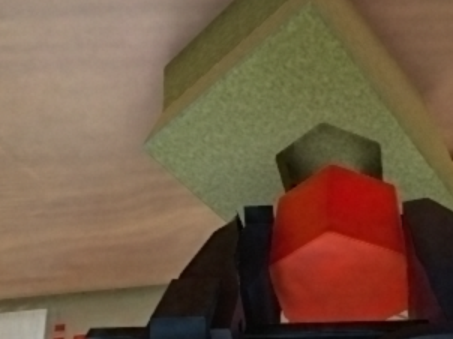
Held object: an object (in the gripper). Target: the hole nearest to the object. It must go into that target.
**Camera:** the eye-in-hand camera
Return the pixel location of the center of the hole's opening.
(331,175)
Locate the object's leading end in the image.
(340,218)
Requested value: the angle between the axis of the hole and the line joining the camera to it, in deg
32°
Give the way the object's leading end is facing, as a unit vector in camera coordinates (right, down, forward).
[0.02, -0.68, 0.74]
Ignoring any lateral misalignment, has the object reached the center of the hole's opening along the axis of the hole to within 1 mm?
no
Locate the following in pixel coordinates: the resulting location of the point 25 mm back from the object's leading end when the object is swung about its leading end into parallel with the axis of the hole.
(339,284)
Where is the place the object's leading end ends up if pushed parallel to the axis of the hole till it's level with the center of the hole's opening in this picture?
(340,170)
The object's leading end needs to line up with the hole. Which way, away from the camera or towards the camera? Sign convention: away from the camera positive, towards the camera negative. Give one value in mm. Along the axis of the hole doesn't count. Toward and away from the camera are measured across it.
+1.9
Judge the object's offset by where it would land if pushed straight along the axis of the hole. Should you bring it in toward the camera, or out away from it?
Out away from it
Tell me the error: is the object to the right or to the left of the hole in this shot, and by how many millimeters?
To the right, 2.9 millimeters
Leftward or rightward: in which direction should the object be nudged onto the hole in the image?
Leftward
